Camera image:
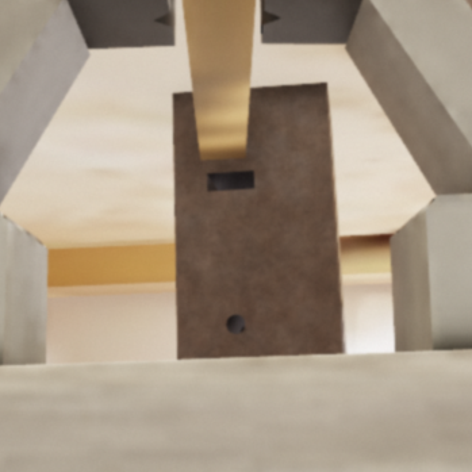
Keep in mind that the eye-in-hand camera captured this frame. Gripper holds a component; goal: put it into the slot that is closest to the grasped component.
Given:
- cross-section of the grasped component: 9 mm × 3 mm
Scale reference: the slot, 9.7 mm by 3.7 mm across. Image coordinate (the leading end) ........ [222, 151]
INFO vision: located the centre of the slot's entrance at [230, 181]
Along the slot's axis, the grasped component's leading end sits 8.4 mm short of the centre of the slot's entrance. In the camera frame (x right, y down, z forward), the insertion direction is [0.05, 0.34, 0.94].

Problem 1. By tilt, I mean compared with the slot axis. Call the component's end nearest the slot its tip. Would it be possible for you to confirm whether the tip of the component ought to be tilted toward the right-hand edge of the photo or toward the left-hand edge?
It ought to be tilted toward the right-hand edge.

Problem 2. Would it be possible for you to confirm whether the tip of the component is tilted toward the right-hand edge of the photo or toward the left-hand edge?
It is tilted toward the left-hand edge.

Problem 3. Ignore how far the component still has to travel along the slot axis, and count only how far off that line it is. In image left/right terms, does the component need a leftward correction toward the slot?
No

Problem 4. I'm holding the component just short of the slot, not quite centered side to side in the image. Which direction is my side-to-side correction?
Rightward.

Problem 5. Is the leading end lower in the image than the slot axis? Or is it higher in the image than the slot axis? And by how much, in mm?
4.3 mm higher

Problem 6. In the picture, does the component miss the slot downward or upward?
It misses upward in the picture.

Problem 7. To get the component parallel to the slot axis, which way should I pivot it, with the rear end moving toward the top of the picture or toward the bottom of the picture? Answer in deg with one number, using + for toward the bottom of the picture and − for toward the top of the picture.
-1
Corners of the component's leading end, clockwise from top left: [200, 145], [244, 143], [245, 158], [200, 160]
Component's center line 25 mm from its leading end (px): [222, 123]
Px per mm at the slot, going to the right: 4.8
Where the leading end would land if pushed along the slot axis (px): [227, 160]
